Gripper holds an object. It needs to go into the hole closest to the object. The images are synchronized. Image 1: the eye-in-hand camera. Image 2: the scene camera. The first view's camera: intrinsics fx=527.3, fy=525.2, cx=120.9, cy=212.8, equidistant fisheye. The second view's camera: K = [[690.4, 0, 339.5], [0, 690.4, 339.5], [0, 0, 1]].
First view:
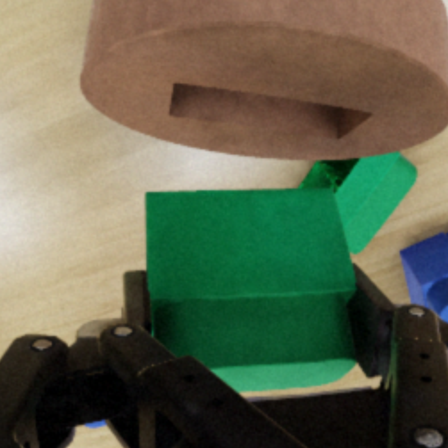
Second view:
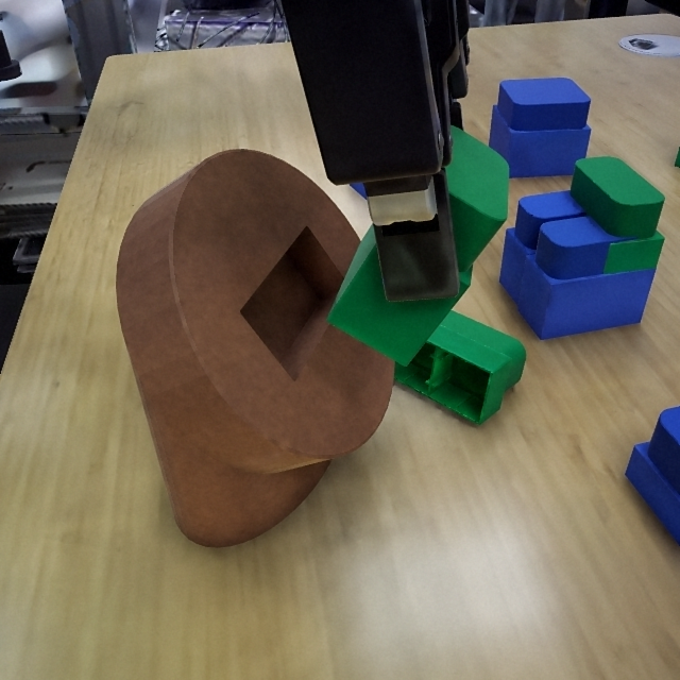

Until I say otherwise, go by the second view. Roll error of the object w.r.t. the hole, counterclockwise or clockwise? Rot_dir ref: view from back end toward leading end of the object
counterclockwise

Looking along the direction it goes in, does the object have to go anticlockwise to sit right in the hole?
No

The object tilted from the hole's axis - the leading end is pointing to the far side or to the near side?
far side

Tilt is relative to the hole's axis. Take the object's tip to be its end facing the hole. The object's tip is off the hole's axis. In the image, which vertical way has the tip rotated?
Down

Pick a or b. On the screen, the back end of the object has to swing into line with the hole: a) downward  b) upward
a

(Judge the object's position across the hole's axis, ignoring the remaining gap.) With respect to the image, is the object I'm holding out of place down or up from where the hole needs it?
down

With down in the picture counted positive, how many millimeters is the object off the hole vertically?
11.9 mm
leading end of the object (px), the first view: (236, 216)
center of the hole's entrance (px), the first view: (266, 113)
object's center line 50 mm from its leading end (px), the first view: (253, 353)
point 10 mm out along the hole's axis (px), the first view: (264, 141)
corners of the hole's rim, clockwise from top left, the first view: (173, 82), (374, 113), (338, 139), (168, 115)
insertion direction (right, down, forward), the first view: [0.13, -0.99, 0.12]
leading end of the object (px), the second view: (381, 298)
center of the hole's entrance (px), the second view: (301, 298)
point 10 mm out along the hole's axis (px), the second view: (320, 290)
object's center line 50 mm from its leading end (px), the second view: (458, 188)
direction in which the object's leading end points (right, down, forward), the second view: [-0.46, 0.68, 0.57]
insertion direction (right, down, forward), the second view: [-0.77, 0.29, 0.57]
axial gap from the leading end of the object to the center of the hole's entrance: 34.9 mm
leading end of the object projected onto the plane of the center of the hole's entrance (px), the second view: (311, 327)
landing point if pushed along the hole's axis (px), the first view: (244, 120)
